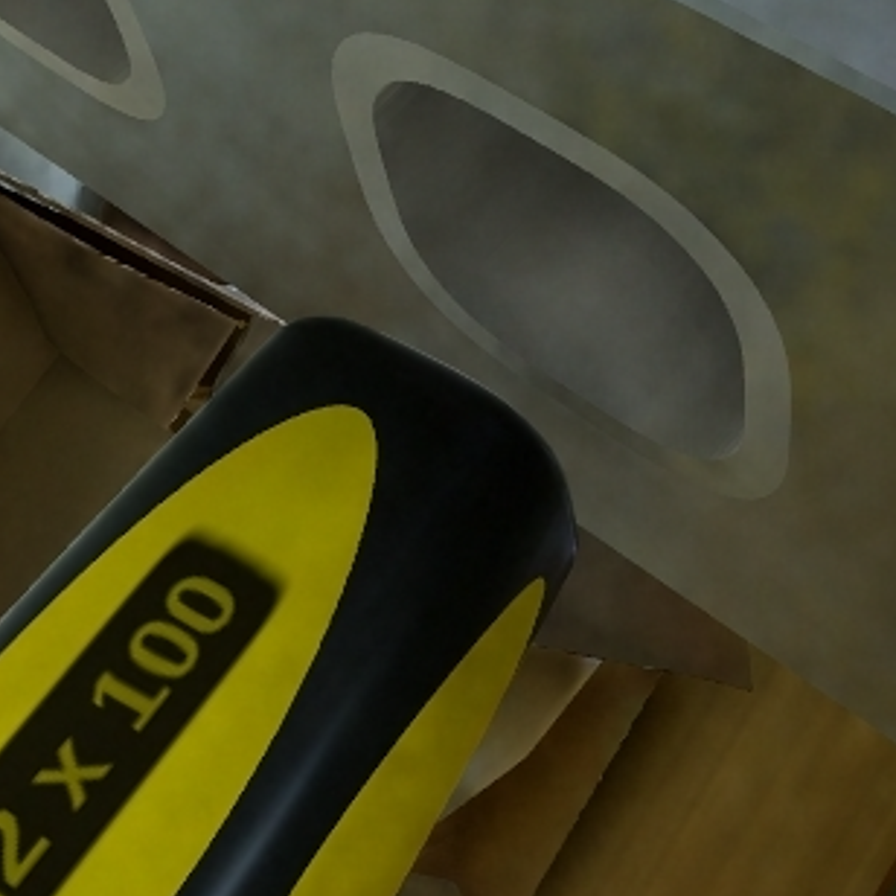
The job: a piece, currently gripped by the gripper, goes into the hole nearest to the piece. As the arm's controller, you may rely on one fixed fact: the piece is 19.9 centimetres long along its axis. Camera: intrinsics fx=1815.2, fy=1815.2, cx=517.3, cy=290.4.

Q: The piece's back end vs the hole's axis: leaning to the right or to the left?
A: Right
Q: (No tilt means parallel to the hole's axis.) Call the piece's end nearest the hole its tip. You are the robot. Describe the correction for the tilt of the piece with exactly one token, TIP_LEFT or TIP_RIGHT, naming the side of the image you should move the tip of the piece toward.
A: TIP_RIGHT
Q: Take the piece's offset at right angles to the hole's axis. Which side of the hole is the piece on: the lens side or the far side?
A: the far side
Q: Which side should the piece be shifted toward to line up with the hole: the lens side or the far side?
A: the lens side
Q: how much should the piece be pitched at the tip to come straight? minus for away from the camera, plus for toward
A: +3°
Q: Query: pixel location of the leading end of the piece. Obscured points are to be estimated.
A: [455, 411]
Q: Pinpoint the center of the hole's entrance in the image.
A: [555, 279]
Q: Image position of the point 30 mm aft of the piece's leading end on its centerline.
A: [165, 811]
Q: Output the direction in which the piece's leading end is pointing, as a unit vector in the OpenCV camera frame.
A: [0.54, -0.74, 0.40]
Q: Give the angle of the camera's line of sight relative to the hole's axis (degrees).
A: 68°
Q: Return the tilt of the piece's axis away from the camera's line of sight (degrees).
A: 70°
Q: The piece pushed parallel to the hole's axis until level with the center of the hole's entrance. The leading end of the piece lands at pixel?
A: [516, 343]
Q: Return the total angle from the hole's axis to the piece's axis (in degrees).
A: 6°
